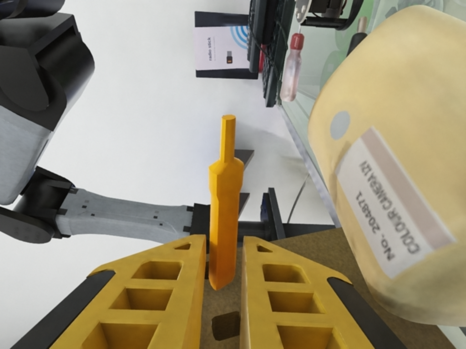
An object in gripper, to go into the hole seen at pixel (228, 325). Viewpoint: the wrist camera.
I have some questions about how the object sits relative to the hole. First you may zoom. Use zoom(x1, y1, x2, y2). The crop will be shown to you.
zoom(120, 159, 310, 349)
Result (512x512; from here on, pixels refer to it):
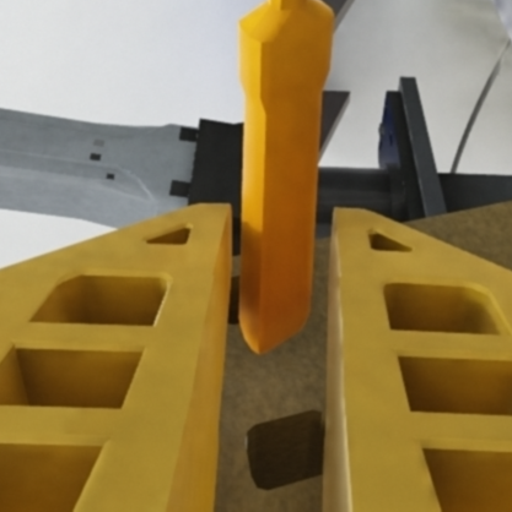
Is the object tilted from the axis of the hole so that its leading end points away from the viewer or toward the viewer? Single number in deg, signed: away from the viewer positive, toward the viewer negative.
-0.5
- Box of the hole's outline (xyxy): [241, 406, 342, 494]
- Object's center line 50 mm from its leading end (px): [283, 59]
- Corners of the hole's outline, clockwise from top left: [241, 428], [324, 406], [342, 469], [254, 494]
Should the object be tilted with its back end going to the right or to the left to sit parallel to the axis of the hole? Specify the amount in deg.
Right, 0.1°
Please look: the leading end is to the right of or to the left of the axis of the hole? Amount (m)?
Left, 0.003 m
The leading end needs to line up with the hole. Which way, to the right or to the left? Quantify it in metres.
Right, 0.003 m
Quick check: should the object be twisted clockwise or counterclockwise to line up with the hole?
clockwise
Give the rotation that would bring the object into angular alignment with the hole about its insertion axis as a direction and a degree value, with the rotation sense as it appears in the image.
clockwise 21.1 deg
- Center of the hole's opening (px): [291, 448]
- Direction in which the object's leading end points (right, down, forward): [-0.05, 0.80, 0.60]
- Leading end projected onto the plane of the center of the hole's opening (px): [272, 384]
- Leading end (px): [274, 328]
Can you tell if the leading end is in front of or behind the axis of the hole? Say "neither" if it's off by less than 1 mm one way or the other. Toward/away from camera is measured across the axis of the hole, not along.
Behind
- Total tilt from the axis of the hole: 0.5°
